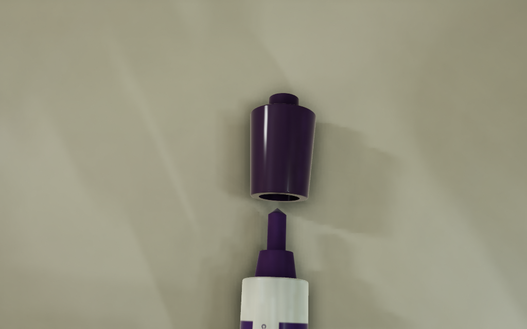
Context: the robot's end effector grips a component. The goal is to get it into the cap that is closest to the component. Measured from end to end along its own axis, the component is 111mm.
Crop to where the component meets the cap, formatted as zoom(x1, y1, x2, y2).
zoom(170, 149, 350, 329)
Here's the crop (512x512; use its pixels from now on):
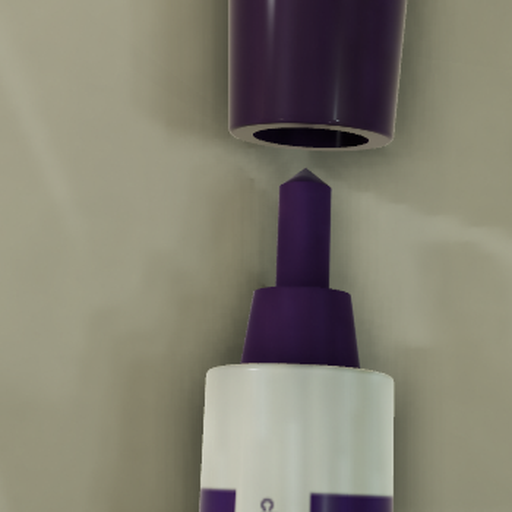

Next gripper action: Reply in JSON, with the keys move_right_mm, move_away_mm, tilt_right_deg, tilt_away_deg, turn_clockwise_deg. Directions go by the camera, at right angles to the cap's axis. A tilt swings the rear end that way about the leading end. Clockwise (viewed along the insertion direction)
{"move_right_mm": 0.3, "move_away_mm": 0.2, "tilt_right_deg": -1, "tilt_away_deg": 7, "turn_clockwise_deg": 0}

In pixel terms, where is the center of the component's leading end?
(305, 167)

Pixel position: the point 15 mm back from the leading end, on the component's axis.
(301, 327)

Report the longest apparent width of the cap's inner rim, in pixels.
116 px

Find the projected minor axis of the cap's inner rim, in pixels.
20 px

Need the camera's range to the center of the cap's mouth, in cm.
11.4 cm

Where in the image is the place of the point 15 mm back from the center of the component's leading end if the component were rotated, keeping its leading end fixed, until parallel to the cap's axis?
(297, 328)

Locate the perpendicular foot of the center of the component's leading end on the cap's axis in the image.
(309, 168)

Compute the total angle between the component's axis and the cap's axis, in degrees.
6.7°
